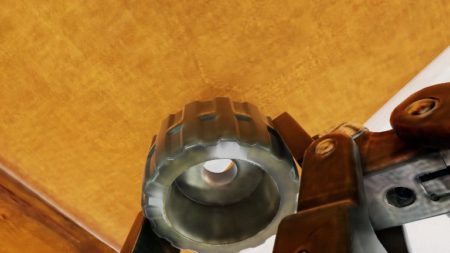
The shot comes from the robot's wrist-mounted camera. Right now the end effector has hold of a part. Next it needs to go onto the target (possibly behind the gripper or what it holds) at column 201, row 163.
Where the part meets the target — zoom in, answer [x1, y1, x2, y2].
[90, 40, 300, 250]
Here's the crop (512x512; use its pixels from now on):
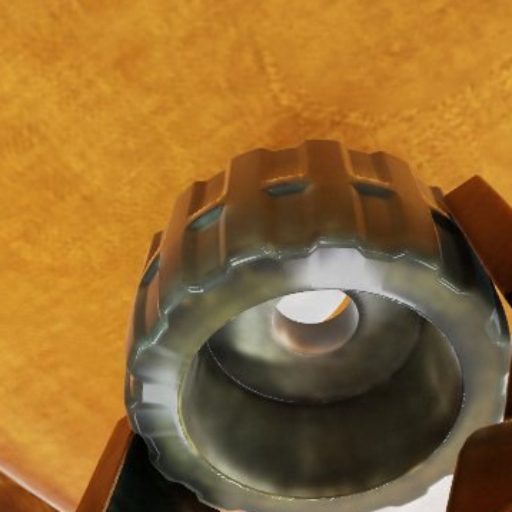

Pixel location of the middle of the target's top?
[271, 300]

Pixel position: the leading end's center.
[311, 288]

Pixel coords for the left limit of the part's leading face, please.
[145, 295]

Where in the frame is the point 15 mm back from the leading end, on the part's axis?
[317, 340]

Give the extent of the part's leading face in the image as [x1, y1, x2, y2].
[146, 136, 470, 406]

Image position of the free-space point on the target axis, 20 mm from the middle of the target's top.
[269, 372]

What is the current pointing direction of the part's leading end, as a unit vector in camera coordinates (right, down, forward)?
[-0.08, -0.48, 0.87]

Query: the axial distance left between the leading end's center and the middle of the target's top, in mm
1

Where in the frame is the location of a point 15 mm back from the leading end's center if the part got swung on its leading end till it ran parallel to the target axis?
[315, 339]

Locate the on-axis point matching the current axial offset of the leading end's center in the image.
[271, 303]

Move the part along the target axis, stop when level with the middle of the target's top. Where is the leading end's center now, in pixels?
[311, 285]

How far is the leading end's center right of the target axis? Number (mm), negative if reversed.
8

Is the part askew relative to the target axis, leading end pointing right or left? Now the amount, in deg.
1° left

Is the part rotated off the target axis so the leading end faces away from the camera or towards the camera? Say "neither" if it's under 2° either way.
neither

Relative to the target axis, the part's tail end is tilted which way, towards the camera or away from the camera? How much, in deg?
1° away

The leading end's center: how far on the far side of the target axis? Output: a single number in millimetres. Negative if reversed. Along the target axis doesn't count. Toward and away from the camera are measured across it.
-3
